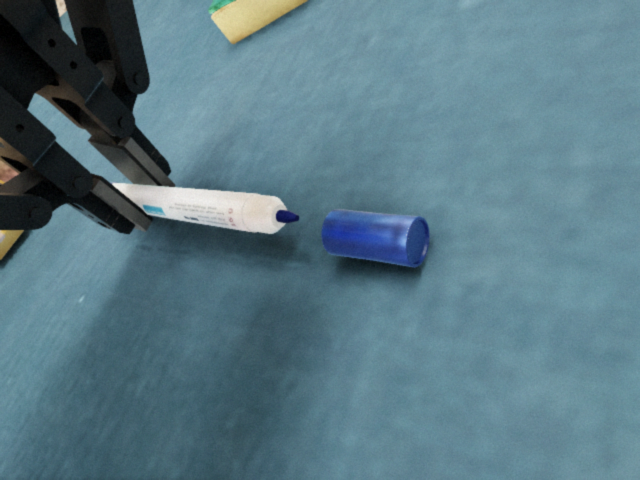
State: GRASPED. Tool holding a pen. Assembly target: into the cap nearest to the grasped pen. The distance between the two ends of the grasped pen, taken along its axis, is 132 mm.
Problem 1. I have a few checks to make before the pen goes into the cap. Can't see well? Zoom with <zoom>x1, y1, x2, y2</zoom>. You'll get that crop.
<zoom>230, 140, 390, 300</zoom>
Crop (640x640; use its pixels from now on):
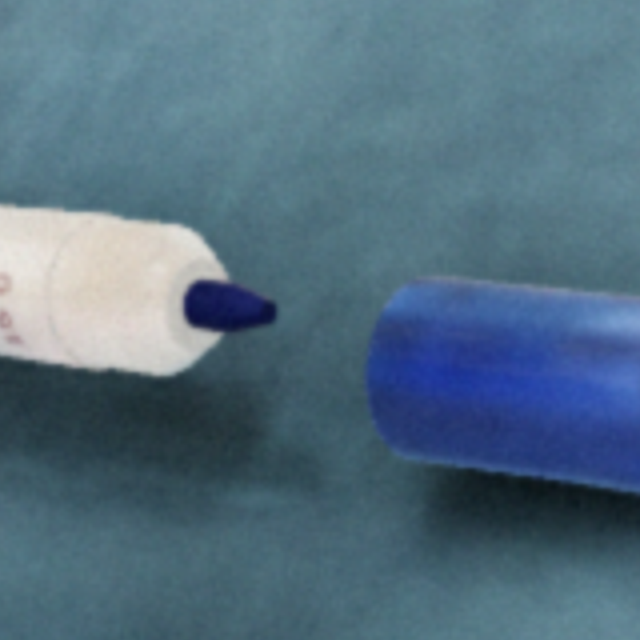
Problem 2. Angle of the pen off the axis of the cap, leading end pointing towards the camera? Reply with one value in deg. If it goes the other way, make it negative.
0
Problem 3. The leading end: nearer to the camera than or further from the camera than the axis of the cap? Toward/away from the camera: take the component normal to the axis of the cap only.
nearer
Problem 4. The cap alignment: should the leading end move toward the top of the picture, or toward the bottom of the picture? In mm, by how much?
down, 3 mm
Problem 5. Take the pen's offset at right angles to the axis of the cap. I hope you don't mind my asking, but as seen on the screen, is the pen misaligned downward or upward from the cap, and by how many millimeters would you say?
Upward, 3 mm
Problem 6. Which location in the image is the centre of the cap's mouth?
(421, 367)
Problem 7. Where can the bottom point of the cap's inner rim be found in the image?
(412, 451)
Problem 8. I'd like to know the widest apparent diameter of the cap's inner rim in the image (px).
167 px
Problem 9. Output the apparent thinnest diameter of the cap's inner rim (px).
100 px
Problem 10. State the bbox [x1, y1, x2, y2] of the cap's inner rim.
[368, 284, 470, 450]
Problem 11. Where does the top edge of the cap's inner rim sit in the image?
(431, 284)
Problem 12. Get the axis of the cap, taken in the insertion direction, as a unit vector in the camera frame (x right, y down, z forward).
[0.77, 0.11, -0.63]
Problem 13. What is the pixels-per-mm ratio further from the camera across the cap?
7.3
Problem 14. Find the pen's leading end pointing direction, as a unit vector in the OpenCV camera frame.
[0.77, 0.12, -0.63]
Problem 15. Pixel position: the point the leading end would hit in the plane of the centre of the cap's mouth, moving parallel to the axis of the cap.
(374, 323)
